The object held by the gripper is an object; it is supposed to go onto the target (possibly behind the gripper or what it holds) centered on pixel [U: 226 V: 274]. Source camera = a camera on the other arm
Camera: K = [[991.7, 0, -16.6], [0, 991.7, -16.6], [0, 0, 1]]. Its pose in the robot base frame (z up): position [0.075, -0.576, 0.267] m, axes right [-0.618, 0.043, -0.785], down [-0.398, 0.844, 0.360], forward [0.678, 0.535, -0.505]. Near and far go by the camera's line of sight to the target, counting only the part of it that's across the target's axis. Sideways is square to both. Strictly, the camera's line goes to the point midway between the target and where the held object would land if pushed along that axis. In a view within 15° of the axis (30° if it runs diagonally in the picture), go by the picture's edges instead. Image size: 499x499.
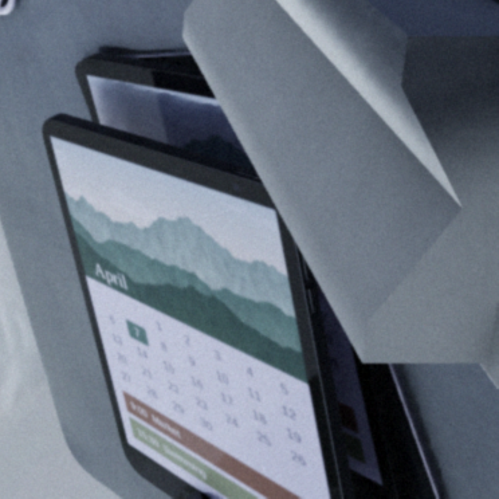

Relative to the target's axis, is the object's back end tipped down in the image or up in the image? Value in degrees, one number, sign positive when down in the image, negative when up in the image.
0.0
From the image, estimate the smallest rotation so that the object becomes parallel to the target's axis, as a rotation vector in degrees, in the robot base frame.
[-1, 0, 0]
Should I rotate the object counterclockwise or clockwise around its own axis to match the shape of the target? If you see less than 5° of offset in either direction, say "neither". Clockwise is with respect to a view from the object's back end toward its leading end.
neither
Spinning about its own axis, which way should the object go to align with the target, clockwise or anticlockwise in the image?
It should go anticlockwise.
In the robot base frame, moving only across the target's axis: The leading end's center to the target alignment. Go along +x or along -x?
+x
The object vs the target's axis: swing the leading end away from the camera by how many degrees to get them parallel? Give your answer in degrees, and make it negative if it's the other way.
-0.8
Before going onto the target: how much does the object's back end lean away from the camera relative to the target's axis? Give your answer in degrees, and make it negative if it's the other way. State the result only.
-0.8
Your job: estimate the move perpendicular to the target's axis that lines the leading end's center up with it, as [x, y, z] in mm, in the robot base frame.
[14.3, -8.3, 0.0]
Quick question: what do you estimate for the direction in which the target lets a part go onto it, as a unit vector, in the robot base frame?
[0.00, 0.00, -1.00]
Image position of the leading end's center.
[201, 347]
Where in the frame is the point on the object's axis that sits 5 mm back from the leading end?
[193, 354]
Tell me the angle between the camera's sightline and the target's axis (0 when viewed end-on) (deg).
56.5
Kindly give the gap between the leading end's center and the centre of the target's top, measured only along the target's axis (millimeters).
31.1
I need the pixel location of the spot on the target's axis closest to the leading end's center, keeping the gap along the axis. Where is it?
[177, 312]
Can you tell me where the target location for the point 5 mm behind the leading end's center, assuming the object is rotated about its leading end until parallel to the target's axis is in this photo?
[193, 354]
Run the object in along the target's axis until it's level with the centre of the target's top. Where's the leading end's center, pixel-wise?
[250, 307]
